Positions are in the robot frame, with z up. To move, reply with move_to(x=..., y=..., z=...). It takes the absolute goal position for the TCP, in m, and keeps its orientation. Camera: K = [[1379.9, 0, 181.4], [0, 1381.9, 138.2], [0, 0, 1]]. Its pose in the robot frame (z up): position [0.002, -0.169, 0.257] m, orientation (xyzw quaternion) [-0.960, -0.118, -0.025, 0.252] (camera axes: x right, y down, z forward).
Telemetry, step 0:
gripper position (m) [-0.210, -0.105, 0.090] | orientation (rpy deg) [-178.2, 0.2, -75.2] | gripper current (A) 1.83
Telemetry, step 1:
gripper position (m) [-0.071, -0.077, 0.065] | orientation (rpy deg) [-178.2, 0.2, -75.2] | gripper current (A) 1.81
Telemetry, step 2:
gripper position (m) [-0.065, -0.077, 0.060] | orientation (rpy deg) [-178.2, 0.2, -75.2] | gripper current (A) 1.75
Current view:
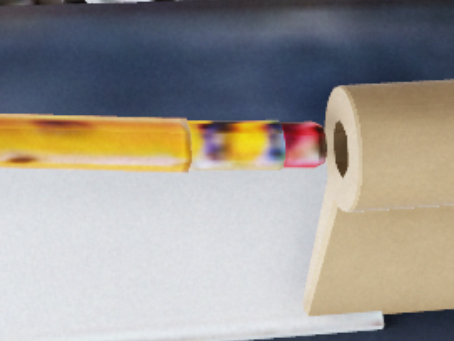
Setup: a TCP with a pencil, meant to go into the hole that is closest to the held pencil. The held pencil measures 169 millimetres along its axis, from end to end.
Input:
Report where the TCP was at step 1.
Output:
[-0.071, -0.077, 0.065]
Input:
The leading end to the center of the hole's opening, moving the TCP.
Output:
move_to(x=-0.062, y=-0.077, z=0.060)
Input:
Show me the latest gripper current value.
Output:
1.75 A
